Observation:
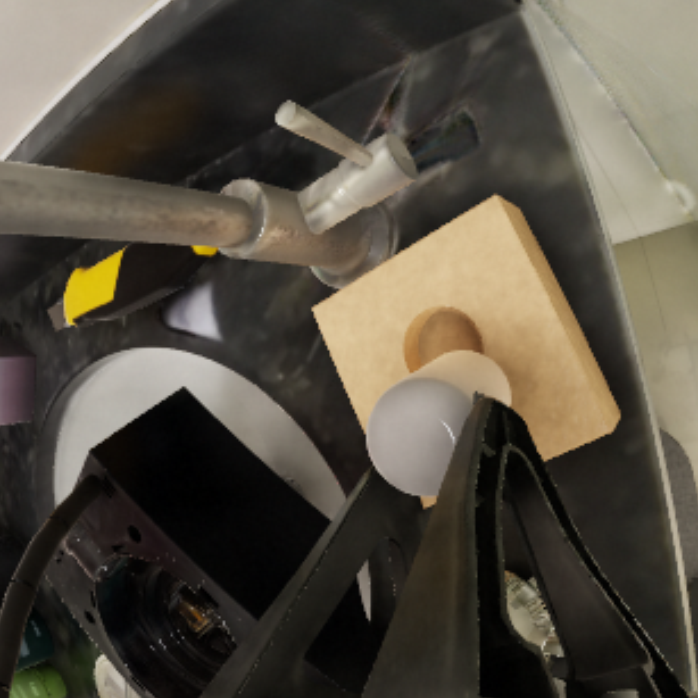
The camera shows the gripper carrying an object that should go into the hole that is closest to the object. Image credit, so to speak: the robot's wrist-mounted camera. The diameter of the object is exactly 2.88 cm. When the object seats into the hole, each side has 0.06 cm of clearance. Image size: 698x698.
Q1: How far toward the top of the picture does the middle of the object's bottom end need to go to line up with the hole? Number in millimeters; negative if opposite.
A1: 16.4

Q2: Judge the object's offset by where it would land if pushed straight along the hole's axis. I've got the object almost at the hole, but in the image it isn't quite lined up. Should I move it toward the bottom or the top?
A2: top

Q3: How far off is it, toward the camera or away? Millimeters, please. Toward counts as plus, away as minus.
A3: +10.7 mm

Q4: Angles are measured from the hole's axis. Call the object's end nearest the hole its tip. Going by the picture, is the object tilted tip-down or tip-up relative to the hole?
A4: tip-up

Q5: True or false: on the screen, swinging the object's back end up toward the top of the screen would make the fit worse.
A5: False

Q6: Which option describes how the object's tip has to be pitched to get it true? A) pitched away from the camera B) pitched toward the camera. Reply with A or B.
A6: B

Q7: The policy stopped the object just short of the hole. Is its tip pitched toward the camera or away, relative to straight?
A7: Its tip is pitched away from the camera.
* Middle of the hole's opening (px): (442, 349)
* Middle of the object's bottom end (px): (465, 395)
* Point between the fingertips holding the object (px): (442, 445)
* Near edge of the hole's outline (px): (482, 338)
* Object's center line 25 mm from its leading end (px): (447, 414)
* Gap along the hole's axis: 15.9 mm
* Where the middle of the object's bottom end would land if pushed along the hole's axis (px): (482, 389)
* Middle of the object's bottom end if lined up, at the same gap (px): (422, 352)
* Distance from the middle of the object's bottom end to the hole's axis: 19.5 mm
